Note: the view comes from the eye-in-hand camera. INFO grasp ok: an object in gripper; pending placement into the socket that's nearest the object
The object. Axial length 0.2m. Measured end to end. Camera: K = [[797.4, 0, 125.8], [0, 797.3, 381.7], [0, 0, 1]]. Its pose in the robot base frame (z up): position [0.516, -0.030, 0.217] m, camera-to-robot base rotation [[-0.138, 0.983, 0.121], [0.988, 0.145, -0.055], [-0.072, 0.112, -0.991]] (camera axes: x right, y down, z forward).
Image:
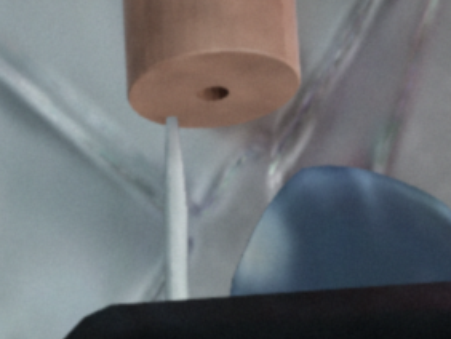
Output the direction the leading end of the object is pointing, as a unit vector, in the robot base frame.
[-0.95, -0.17, -0.27]
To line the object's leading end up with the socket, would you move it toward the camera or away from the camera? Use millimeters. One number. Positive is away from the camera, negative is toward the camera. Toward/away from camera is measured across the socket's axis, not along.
-5
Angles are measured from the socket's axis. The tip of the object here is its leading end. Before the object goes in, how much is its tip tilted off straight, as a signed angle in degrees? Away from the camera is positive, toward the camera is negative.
+4°
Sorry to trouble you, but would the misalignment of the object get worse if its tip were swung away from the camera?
Yes
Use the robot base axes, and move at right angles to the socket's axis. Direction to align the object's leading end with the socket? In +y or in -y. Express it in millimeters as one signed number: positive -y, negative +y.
-10
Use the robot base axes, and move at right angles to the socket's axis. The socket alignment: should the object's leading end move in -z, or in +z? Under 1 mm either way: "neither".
+z
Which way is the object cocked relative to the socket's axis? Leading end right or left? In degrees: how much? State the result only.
1° right
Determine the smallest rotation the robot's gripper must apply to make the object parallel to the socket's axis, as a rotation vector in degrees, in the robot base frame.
[-1, 4, 1]
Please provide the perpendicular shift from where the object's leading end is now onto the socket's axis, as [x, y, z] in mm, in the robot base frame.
[-3.0, 9.6, 5.3]
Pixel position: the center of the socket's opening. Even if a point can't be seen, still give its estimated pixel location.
(212, 93)
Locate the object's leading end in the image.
(171, 119)
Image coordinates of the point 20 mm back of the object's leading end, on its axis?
(174, 196)
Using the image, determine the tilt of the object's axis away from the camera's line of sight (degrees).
63
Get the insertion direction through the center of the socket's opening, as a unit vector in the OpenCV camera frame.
[-0.04, -0.99, 0.09]
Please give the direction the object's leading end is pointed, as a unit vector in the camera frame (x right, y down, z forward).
[-0.02, -0.99, 0.16]
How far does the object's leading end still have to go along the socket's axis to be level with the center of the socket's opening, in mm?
3 mm
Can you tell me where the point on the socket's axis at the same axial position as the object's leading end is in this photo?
(213, 106)
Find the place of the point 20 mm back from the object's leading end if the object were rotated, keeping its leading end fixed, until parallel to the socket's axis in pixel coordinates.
(176, 198)
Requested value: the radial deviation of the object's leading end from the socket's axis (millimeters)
11
